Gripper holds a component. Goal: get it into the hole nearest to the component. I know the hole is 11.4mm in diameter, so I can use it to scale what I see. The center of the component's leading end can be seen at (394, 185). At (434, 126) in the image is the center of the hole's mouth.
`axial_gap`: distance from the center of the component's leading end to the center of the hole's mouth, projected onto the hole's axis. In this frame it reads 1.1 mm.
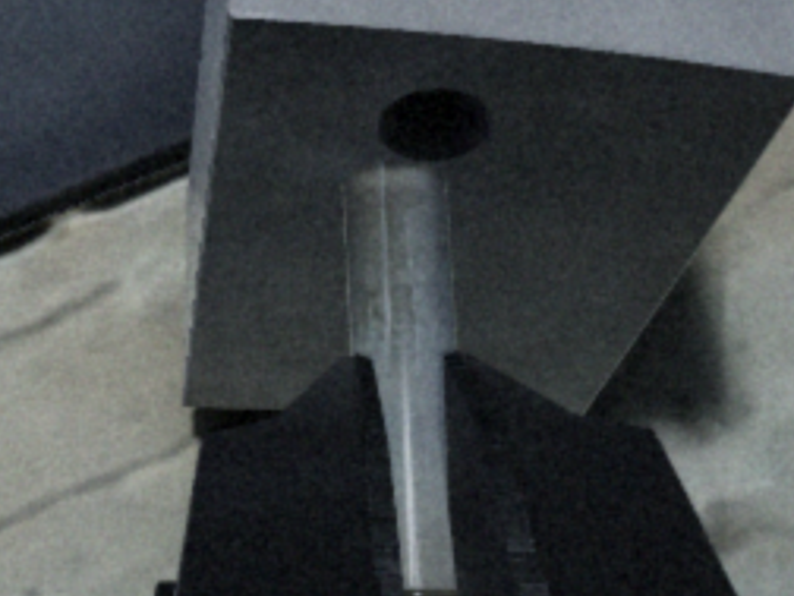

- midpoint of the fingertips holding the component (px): (402, 376)
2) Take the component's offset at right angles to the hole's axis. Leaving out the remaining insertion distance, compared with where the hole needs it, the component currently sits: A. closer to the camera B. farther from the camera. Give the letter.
B
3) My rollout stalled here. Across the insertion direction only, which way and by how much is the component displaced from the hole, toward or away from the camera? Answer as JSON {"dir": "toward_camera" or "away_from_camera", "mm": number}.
{"dir": "away_from_camera", "mm": 8.0}
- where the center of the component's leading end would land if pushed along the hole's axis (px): (393, 176)
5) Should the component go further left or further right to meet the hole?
right
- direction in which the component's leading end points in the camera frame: [-0.03, -0.96, 0.28]
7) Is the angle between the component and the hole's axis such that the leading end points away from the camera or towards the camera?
towards
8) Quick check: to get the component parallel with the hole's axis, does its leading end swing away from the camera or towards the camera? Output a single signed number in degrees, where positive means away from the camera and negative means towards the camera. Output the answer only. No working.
7
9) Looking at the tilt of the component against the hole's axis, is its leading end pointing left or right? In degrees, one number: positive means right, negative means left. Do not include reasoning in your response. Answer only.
1
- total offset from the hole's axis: 9.2 mm
